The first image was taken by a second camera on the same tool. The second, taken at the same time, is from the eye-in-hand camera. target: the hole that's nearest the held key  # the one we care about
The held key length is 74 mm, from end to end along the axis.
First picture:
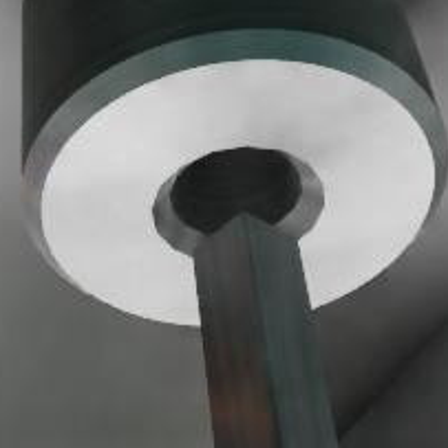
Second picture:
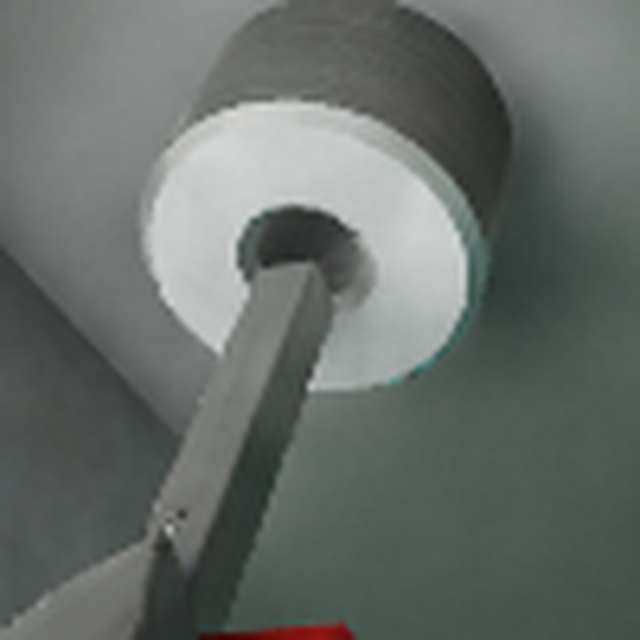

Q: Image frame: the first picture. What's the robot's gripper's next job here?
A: It's lined up and straight, so guide it straight in.
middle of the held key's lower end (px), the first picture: [244, 243]
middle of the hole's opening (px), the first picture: [238, 207]
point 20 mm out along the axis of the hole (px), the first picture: [265, 371]
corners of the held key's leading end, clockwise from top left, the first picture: [187, 249], [242, 206], [301, 236], [246, 278]
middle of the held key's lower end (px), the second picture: [298, 288]
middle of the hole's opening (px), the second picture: [305, 263]
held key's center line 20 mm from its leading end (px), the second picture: [254, 398]
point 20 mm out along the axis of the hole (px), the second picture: [265, 369]
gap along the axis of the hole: 5.0 mm
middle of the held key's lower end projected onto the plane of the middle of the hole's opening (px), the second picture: [307, 263]
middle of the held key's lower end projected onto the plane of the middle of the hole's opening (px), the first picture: [238, 206]
